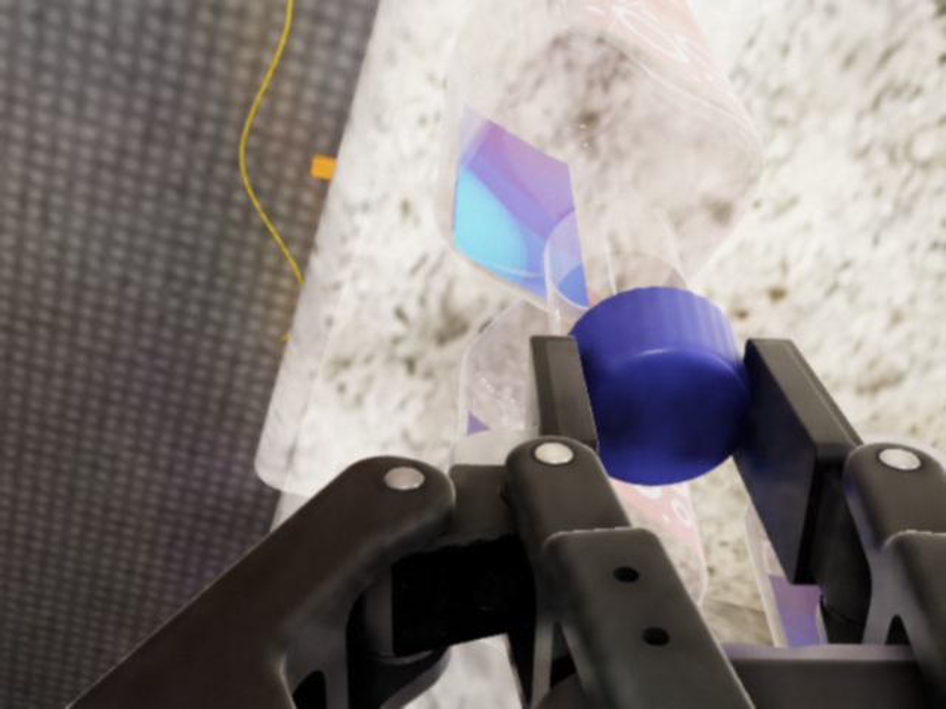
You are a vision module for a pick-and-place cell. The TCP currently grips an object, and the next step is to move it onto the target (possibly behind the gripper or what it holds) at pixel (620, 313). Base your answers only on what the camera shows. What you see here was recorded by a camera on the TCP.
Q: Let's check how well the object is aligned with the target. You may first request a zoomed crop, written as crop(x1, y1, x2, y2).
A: crop(490, 140, 800, 450)
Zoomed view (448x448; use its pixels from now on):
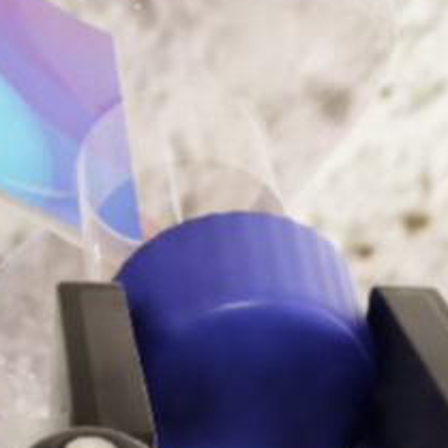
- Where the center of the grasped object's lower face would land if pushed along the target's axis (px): (219, 272)
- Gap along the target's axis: 10 mm
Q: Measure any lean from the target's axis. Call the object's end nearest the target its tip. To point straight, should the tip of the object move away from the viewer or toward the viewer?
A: away
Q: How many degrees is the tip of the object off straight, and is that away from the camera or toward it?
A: 2°, toward the camera
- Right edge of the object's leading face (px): (359, 294)
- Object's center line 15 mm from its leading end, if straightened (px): (245, 394)
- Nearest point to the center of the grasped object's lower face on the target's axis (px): (196, 296)
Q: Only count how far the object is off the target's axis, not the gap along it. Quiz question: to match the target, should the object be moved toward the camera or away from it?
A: Toward it
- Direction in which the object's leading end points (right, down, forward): [0.01, -0.59, 0.81]
